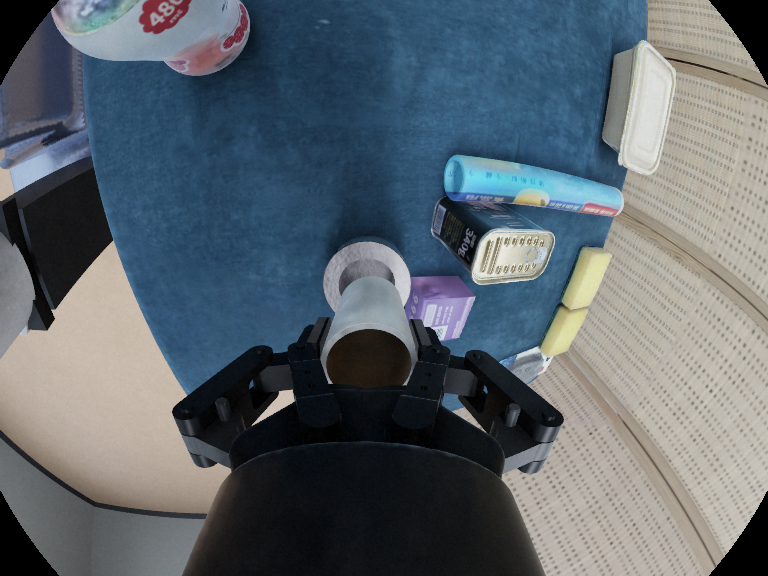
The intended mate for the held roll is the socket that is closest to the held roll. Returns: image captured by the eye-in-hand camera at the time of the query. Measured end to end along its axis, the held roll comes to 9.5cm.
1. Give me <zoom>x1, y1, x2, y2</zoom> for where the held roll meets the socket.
<zoom>280, 230, 480, 430</zoom>
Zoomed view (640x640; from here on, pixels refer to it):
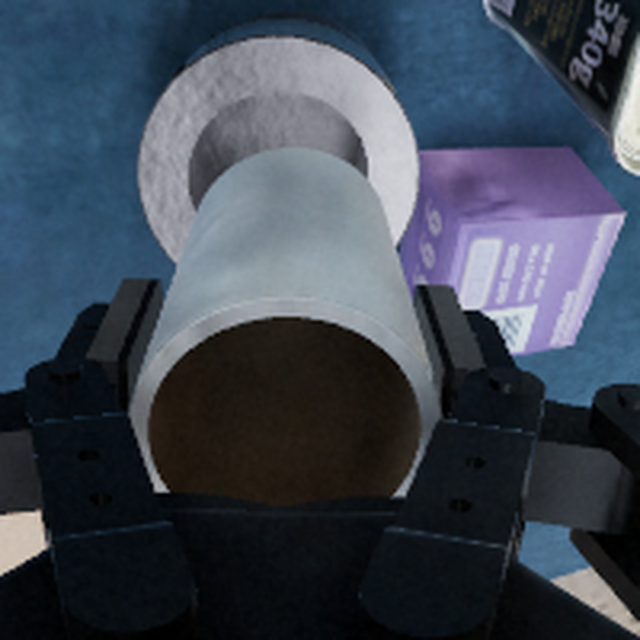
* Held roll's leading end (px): [290, 239]
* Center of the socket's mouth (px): [277, 177]
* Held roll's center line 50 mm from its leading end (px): [287, 319]
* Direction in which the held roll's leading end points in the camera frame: [-0.03, -0.26, 0.97]
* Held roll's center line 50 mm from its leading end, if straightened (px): [287, 323]
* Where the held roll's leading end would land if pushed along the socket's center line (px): [291, 195]
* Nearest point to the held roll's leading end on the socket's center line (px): [274, 218]
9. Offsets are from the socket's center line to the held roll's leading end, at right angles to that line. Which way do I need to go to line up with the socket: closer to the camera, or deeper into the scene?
Closer to the camera.
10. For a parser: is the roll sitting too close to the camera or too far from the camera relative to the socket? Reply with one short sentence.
It is too far from the camera.
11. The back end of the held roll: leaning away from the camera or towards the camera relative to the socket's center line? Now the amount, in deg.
Towards, 0.9°
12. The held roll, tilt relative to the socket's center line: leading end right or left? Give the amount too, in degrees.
0.0°
